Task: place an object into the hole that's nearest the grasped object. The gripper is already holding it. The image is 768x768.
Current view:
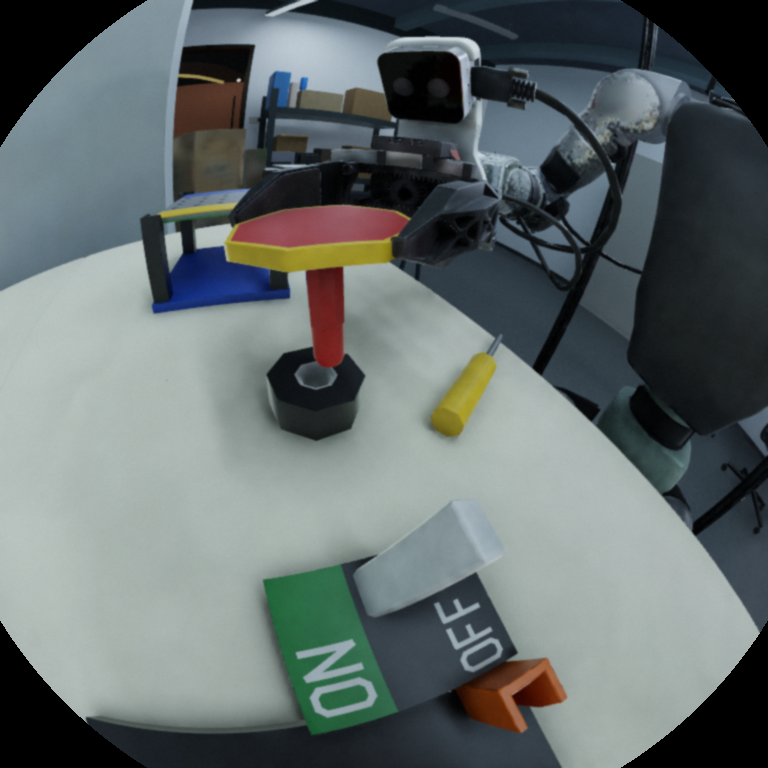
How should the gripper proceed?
Swing the object's top 6.4° right, pivoting on its lower end. Shift the object 6 mm left and 6 mm farther from the camera. Then guide it straight in.

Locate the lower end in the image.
[329, 360]

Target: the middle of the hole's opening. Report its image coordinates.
[315, 374]

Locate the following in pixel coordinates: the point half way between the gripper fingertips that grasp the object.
[301, 235]

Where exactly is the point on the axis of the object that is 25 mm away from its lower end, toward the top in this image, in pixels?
[326, 308]

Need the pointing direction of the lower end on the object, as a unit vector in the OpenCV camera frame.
[-0.05, 0.74, 0.67]

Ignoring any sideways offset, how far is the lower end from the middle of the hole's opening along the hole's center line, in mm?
14 mm

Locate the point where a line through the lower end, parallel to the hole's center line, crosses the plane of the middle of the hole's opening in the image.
[328, 384]

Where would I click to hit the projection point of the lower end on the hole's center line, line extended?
[316, 350]
